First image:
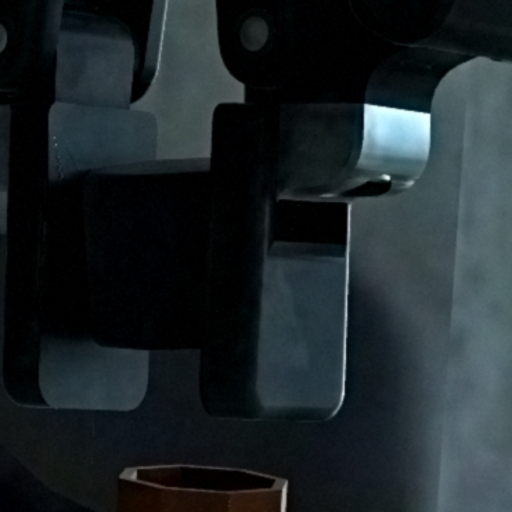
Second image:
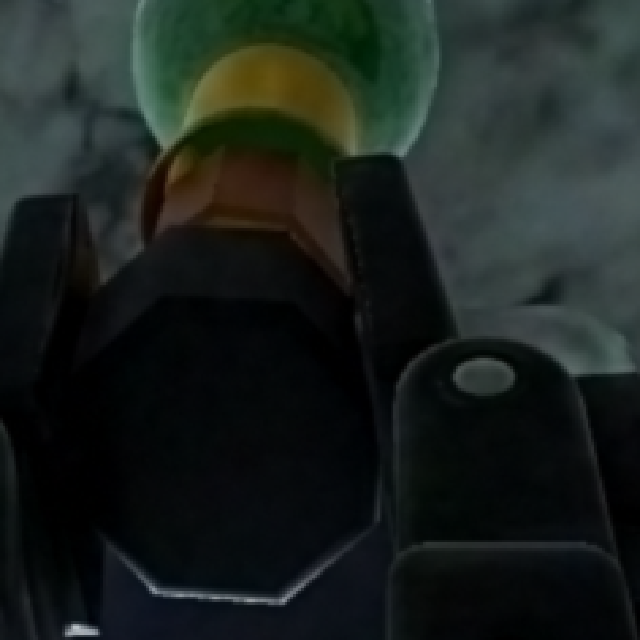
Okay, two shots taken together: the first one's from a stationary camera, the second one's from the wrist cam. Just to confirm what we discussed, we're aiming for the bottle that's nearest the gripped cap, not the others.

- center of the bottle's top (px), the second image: [242, 299]

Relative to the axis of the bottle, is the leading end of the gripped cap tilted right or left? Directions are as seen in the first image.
right

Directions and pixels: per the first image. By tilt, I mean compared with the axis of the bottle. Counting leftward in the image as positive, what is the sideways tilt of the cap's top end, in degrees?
7°
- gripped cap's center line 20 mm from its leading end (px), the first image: [186, 177]
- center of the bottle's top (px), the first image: [203, 478]
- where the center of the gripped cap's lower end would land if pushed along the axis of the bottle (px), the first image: [187, 480]
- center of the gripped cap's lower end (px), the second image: [223, 351]
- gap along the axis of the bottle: 18 mm
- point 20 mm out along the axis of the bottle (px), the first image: [213, 319]

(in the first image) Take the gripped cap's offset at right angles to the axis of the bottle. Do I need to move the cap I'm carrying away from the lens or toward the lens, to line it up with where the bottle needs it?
I need to move it away from the lens.

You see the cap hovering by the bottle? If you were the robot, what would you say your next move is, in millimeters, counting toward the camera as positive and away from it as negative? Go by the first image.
-3 mm
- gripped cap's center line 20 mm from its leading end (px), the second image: [223, 449]
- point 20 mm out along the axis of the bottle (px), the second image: [227, 395]
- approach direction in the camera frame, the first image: [-0.07, 0.99, 0.15]
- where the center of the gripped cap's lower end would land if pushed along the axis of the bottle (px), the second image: [238, 270]

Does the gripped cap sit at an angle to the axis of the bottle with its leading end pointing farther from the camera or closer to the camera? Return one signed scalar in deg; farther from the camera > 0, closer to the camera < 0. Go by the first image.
0
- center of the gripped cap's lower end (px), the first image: [196, 338]
